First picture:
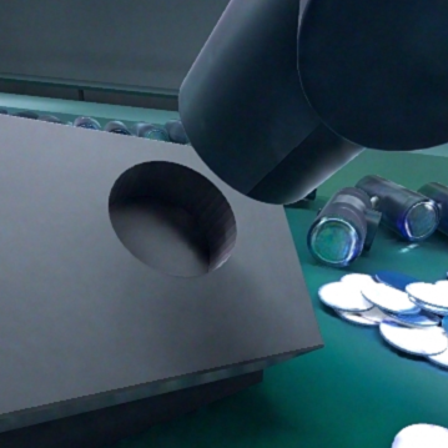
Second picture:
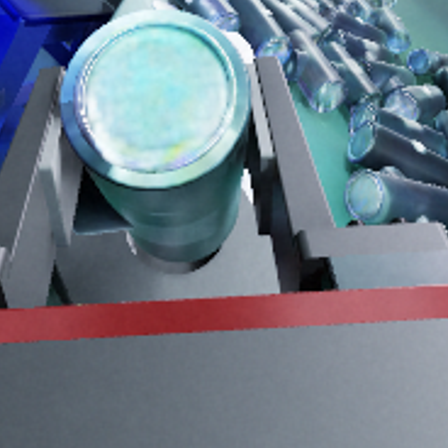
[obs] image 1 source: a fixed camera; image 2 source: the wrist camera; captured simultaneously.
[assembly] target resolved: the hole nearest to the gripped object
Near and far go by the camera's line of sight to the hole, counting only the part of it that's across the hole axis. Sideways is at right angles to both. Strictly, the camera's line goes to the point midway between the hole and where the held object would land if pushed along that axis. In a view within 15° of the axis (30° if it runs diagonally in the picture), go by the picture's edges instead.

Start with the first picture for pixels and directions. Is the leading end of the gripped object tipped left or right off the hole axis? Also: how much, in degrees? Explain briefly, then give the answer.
Leading end at [251, 137]
30 mm back along its center line: [317, 62]
If it were straight, that would be at [311, 59]
The difference has a component of 6.8 px right
At about 4.25 px/mm, that's 6.8 / 4.25 = 1.6 mm
Its back end leans asin(1.6 / 30) = 3° that way, so its leading end points left
=> Left, 3°
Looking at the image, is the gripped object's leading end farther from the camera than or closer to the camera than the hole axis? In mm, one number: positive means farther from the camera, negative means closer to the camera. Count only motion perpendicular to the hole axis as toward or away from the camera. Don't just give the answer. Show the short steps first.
The first picture: leading end at [251, 137], hole at [178, 215]
The second picture: leading end at [180, 199], hole at [176, 218]
Let g be the gap along the axis, d the offset away from the first picture's camera, and s the offset to the right in the first picture
s ≈ 3.6 mm
In the first picture it looks 31.6 mm out along the axis: 0.59 g + 0.8 d - 0.02 s = 31.6
In the second picture it looks 3.6 mm across the axis (right is positive): 0.87 d - 0.48 s = 3.6
Solving: g = 45.4 mm, d = 6.1 mm
=> 6.1
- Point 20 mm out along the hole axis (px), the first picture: [199, 187]
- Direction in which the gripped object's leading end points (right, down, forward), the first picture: [-0.60, 0.39, 0.70]
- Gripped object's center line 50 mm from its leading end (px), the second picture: [171, 162]
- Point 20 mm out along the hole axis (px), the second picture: [173, 205]
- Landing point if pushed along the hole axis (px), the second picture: [187, 228]
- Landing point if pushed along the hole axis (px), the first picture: [194, 211]
